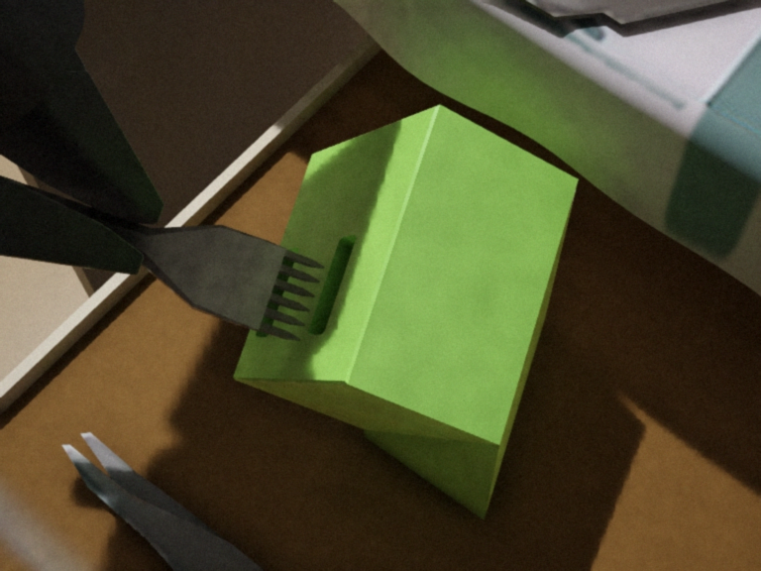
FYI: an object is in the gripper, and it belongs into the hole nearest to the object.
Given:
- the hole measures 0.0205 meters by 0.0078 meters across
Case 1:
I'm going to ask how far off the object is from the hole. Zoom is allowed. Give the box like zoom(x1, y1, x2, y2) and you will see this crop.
zoom(50, 170, 400, 520)
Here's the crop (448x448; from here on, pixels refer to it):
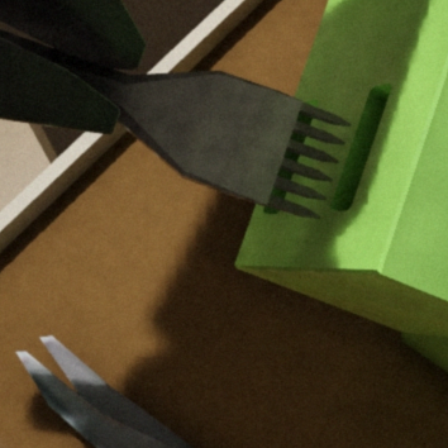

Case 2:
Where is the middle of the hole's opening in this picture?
(360, 147)

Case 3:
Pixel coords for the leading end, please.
(335, 171)

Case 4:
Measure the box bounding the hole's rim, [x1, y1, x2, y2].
[328, 82, 393, 211]

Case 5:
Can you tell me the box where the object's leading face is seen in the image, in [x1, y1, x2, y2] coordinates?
[318, 122, 352, 220]

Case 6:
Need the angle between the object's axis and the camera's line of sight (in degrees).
86

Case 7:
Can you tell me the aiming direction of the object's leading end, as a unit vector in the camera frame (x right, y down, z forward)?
[0.94, 0.33, 0.12]

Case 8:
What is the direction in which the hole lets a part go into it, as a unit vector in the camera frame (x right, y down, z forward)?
[0.83, 0.37, 0.41]

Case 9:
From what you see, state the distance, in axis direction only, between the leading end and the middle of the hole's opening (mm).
2.9

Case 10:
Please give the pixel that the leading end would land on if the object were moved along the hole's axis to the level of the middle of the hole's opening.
(351, 178)

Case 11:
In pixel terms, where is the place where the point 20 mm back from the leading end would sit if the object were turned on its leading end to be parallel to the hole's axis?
(216, 120)

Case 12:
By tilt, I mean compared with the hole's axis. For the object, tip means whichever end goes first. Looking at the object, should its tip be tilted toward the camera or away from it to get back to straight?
away

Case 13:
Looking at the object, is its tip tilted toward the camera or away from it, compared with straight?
toward

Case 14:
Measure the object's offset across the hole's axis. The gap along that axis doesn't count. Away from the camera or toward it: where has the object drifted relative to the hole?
Toward it

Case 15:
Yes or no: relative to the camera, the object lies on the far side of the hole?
No

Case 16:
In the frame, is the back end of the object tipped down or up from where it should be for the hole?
down

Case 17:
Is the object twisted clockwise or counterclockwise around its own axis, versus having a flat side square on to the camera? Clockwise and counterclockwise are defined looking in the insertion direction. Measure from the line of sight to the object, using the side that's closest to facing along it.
counterclockwise

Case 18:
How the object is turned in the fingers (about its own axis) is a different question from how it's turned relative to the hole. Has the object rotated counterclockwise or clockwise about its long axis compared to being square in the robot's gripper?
clockwise

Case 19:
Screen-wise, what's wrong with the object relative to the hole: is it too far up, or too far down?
It's too far down on the screen.

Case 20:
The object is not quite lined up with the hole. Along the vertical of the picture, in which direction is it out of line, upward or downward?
Downward
